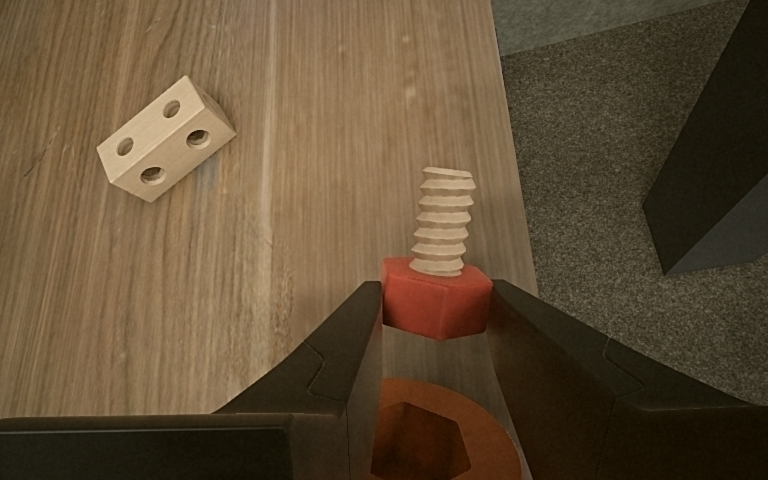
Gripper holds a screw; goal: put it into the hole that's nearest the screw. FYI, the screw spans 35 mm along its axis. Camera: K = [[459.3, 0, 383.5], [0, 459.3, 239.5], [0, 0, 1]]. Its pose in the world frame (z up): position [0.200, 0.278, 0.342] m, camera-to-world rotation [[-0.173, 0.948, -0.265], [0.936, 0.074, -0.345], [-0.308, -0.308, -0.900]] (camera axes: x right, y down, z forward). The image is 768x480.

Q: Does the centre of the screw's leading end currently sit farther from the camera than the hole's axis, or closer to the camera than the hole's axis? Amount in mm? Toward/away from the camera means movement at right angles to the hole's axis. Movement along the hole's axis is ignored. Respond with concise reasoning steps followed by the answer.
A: Leading end at (428, 318), hole at (410, 442)
Gap along the axis ≈ 34.5 mm
Pushed straight in, it lands at (410, 437)
Its miss has a component of 4.4 px farther from the camera
Scale that way ≈ 2.7 px/mm
Offset = 4.4 / 2.7 = 1.6 mm
Answer: farther, 1.6 mm

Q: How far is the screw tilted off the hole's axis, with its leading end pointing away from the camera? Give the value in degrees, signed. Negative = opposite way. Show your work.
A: Leading end at (428, 318)
30 mm back along its center line: (446, 192)
If it were straight, that would be at (446, 194)
The difference has a component of 2.8 px farther from the camera
At about 0.83 px/mm, that's 2.8 / 0.83 = 3.4 mm
Its tail end leans asin(3.4 / 30) = 7° that way, so its leading end points closer to the camera
Answer: -7

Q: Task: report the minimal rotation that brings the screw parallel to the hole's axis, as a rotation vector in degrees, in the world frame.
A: [0, 6, -2]

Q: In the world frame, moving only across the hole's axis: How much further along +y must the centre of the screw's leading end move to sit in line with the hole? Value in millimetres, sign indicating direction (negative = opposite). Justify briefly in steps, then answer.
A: Move right ≈ 0.0 mm, along [0.00, 0.97, -0.24]
Move farther from the camera ≈ -1.6 mm, along [-0.54, -0.20, -0.82]
y: 0.0 × 0.97 + -1.6 × -0.2 = 0.3 mm
Answer: 0.3

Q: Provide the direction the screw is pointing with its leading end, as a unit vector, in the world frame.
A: [0.90, -0.10, -0.43]

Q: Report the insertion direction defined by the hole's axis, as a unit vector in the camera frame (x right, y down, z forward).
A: [-0.10, 0.95, 0.29]

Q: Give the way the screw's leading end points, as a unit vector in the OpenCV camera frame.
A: [-0.12, 0.97, 0.19]

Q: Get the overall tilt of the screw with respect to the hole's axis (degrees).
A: 6°
